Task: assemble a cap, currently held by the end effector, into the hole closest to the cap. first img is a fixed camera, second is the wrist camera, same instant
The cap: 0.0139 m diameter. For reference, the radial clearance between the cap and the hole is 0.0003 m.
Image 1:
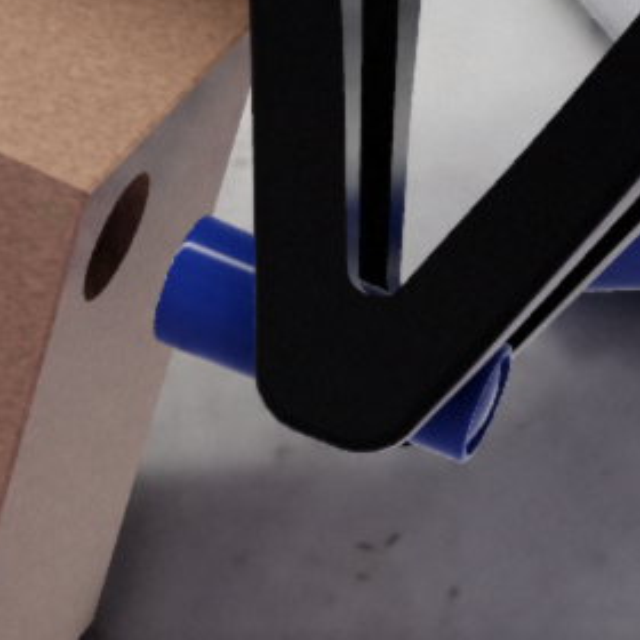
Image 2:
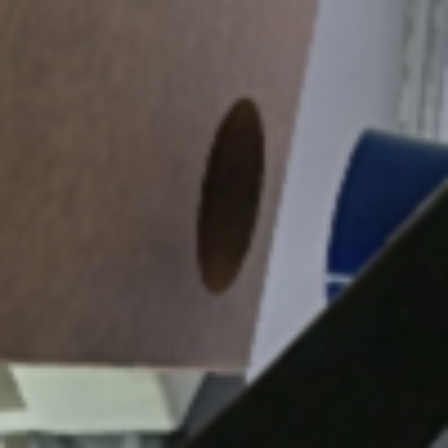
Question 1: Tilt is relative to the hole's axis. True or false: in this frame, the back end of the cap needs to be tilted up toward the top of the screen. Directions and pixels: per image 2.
True
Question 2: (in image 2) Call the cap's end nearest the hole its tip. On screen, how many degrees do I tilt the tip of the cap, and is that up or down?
3°, down
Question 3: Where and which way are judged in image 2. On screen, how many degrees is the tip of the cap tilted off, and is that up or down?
3°, up
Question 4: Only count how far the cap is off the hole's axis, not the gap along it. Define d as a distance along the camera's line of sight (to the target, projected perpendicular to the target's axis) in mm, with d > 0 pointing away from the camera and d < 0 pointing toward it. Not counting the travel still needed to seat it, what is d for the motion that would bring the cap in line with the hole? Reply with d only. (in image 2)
-1.8
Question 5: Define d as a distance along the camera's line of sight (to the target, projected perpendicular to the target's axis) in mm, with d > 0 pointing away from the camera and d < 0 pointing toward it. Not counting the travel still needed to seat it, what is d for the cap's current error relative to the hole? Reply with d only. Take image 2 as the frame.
1.8
